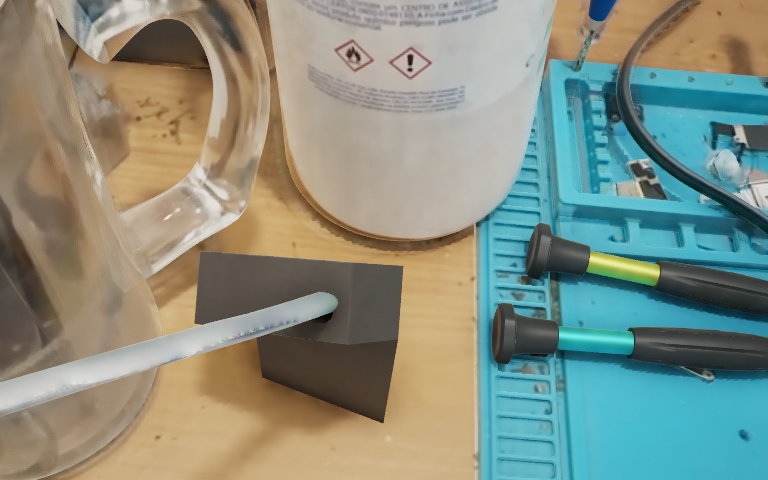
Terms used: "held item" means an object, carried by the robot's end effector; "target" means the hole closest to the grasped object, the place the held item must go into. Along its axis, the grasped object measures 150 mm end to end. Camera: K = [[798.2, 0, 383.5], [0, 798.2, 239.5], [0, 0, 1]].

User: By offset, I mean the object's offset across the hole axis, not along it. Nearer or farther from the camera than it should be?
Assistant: nearer
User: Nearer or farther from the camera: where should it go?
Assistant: farther
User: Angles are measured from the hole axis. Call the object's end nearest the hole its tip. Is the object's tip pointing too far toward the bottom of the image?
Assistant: No
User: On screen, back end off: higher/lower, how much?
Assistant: Lower, 9°
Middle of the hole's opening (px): (317, 309)
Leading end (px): (329, 300)
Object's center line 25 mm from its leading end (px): (265, 321)
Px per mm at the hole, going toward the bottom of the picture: 4.6
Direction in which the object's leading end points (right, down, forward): [0.42, -0.09, 0.91]
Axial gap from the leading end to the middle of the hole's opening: 2 mm
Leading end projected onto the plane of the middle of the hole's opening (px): (333, 300)
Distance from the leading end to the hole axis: 4 mm
